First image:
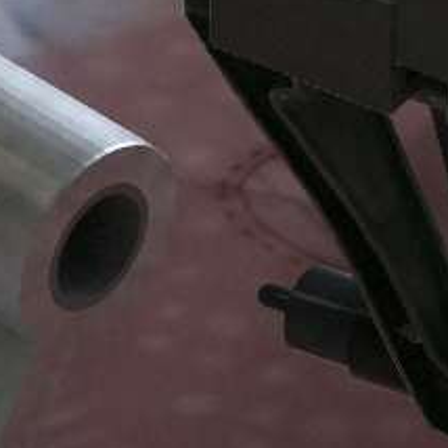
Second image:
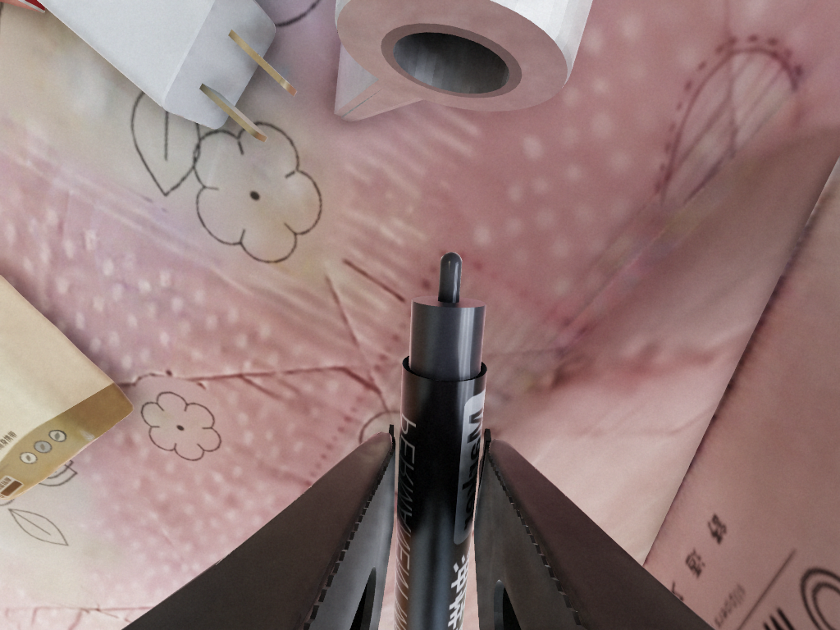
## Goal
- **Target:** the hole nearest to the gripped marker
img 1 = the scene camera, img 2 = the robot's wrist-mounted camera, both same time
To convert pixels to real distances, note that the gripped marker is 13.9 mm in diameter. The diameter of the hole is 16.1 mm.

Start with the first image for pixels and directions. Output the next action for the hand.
Tilt the gripped marker's rear end 11 degrees down in the image, pivoting on its leading end. Shift the gripped marker 6 mm down in the image and 2 mm towards the camera. Then slide it straight in.
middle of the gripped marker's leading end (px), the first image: (259, 292)
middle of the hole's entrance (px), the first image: (99, 247)
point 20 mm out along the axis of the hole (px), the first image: (208, 313)
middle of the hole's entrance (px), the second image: (450, 68)
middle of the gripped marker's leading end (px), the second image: (451, 251)
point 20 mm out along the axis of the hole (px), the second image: (421, 218)
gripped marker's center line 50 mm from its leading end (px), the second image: (434, 526)
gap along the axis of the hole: 24 mm
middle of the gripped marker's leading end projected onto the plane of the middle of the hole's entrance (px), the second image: (494, 68)
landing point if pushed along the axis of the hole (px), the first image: (128, 213)
